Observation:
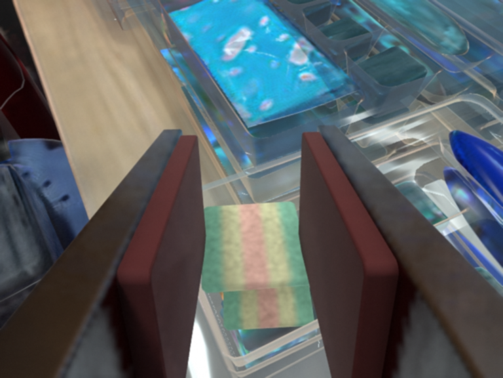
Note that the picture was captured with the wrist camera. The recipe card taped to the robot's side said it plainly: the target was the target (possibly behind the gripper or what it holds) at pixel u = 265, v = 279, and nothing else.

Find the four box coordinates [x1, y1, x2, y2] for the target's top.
[222, 238, 315, 328]

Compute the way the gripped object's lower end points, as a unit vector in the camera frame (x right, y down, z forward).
[0.01, 0.76, 0.65]

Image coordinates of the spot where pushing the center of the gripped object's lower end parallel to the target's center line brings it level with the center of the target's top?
(253, 279)

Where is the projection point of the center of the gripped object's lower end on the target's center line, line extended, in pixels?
(267, 248)

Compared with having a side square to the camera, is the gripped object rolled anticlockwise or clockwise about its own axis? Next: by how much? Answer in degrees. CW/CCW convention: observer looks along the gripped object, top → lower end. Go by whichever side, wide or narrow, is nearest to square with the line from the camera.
Anticlockwise, 4°

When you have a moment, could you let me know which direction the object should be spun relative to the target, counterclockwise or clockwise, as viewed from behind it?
Clockwise

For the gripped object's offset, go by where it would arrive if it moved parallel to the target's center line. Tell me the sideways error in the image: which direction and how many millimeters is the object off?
Left, 3.1 mm

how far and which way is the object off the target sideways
3.1 mm left

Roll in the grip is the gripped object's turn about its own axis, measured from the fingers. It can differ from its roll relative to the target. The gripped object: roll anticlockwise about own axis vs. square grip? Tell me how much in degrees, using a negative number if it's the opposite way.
3

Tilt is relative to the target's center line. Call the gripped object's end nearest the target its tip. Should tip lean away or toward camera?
away

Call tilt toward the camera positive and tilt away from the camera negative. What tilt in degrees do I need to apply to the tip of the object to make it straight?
-13°

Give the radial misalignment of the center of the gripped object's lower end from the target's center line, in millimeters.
3.1 mm
